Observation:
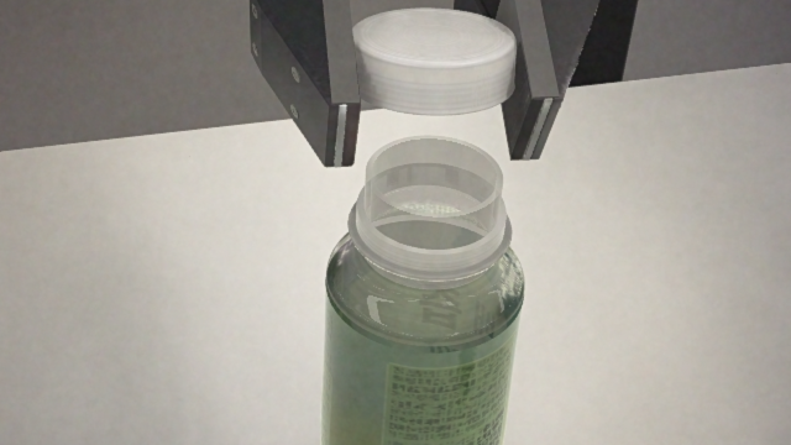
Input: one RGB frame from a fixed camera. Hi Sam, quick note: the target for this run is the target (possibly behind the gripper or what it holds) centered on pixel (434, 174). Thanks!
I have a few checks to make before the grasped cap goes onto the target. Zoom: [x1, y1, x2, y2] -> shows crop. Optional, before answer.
[230, 10, 530, 310]
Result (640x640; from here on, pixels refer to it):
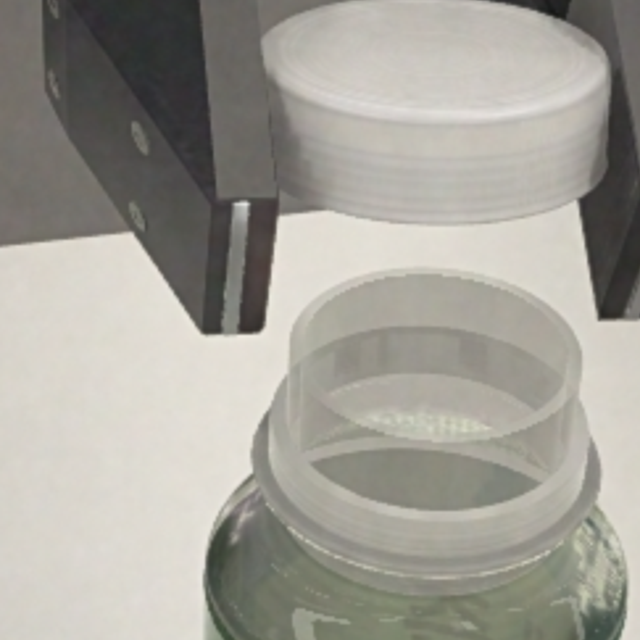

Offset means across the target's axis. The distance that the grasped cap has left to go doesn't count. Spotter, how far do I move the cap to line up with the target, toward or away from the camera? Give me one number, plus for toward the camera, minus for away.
-2.7 mm

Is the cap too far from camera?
No

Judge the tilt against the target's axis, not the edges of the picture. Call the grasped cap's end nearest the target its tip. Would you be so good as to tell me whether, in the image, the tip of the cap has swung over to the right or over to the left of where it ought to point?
It has swung 2° over to the right.

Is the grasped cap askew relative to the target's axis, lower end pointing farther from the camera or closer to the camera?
closer
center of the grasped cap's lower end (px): (428, 153)
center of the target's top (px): (436, 350)
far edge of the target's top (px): (442, 267)
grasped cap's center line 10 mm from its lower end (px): (432, 67)
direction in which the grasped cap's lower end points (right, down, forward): [-0.02, 0.87, 0.49]
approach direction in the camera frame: [-0.05, 0.78, 0.62]
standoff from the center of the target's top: 28.5 mm
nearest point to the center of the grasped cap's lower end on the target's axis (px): (454, 143)
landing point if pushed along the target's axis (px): (411, 361)
